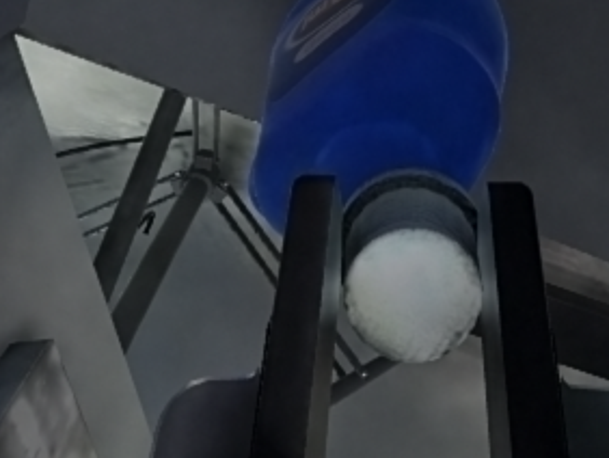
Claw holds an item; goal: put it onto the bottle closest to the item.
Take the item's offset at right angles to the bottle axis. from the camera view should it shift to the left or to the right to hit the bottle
to the left
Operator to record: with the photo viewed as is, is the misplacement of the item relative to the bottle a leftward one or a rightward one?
Rightward
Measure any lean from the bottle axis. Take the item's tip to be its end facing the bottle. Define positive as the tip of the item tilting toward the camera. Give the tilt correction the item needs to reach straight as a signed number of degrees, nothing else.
18.2
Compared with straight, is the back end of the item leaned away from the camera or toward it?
Toward the camera
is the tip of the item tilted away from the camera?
yes
